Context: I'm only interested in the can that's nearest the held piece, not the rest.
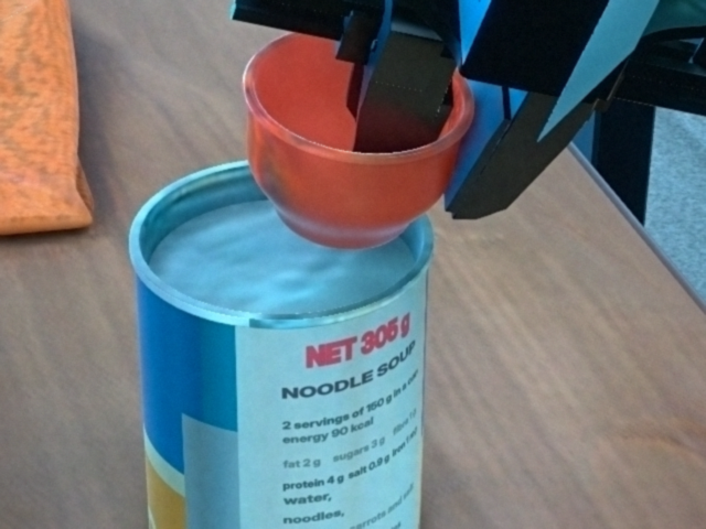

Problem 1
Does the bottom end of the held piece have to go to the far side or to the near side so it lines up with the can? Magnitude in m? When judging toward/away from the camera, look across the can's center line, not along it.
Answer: 0.003 m to the near side

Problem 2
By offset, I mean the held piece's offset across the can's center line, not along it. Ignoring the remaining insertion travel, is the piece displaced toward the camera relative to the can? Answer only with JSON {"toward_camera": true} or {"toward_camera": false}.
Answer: {"toward_camera": false}

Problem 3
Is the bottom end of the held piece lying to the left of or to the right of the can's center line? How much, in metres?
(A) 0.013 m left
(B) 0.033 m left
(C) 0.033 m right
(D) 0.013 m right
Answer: D

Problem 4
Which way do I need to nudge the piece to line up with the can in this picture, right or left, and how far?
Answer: Left, 13 mm

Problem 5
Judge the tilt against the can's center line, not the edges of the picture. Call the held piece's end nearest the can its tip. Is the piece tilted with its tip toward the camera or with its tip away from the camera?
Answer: It's tilted 7° with its tip away from the camera.

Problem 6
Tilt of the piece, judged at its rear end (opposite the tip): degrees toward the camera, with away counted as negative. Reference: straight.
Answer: 7°

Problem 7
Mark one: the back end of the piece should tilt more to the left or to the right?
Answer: left
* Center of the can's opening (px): (281, 233)
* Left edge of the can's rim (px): (139, 233)
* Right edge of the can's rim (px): (423, 232)
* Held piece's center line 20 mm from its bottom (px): (352, 135)
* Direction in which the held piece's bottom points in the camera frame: [-0.12, 0.77, 0.63]
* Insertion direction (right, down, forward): [-0.01, 0.84, 0.54]
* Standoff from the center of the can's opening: 0.003 m
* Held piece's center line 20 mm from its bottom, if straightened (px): (342, 129)
